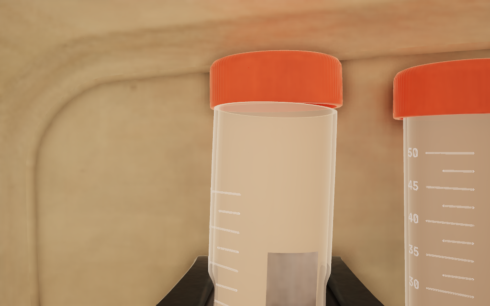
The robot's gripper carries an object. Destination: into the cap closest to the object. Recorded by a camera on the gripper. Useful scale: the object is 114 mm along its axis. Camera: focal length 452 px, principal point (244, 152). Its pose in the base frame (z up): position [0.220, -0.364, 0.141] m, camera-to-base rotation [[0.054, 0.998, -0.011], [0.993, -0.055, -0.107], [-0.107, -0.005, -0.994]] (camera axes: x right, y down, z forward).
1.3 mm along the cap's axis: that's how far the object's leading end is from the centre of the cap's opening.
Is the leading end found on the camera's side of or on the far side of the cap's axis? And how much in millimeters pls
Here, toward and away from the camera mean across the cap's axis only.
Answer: Can't tell exactly from this view: somewhere between 14.0 mm to the camera's side and 2.0 mm to the far side. I'd look again from closer, or from another side.

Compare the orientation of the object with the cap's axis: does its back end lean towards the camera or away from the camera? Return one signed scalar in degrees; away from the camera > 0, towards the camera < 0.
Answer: -4

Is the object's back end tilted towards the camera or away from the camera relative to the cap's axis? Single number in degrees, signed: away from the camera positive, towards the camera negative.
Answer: -4

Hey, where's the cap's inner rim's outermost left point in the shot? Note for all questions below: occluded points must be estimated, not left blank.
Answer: (215, 109)

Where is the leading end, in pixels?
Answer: (275, 110)

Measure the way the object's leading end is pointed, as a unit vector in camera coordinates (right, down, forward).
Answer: [0.04, -1.00, 0.03]

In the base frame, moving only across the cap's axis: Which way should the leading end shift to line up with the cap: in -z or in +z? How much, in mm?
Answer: Unclear from this view: somewhere between 22.0 mm -z and 8.0 mm -z. I'd look again from closer, or from another side.

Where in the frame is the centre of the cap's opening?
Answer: (275, 108)

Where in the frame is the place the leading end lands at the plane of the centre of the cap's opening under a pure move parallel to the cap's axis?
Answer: (275, 105)

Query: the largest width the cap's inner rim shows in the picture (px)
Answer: 122

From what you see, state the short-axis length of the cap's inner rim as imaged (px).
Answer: 9

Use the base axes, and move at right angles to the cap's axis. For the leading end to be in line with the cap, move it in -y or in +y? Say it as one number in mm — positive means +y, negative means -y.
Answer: -0.2

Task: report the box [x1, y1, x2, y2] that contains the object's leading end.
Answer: [214, 101, 336, 117]

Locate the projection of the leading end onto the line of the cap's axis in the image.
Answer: (275, 113)

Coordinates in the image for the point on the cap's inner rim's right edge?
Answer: (336, 106)

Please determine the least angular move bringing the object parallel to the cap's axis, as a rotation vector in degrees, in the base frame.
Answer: [0, 4, 3]

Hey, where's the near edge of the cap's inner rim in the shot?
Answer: (275, 103)

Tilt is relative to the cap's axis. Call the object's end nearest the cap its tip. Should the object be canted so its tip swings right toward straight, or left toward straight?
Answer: Left

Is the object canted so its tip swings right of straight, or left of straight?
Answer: Right

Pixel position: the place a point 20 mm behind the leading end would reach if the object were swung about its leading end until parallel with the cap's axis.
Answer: (276, 192)

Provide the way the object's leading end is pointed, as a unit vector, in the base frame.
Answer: [-1.00, 0.09, -0.03]
